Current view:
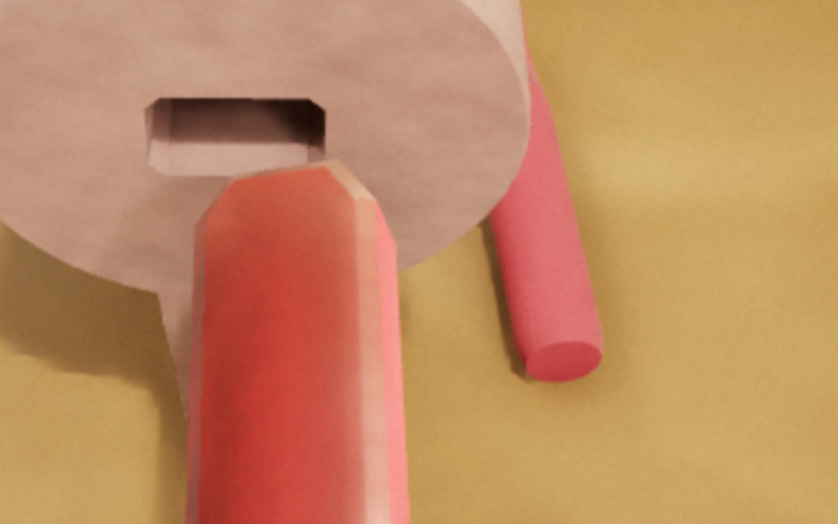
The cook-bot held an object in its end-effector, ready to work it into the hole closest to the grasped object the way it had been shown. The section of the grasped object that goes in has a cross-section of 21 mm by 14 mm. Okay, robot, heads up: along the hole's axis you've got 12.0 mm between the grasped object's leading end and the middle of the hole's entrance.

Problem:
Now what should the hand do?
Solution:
Swing the object's rear end 6 degrees toward the camera, pivoting on its leading end. Roll it 15 degrees clockwise, as seen from its rear end. Move the object 7.2 mm left and 5.4 mm away from the camera. Then push it straight in.
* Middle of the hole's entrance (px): [235, 138]
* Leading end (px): [295, 189]
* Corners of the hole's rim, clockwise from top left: [142, 97], [326, 98], [323, 176], [149, 175]
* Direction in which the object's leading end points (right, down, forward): [0.01, -0.81, 0.59]
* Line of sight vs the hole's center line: 50 degrees
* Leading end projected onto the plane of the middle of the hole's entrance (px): [296, 110]
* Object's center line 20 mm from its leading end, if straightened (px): [295, 338]
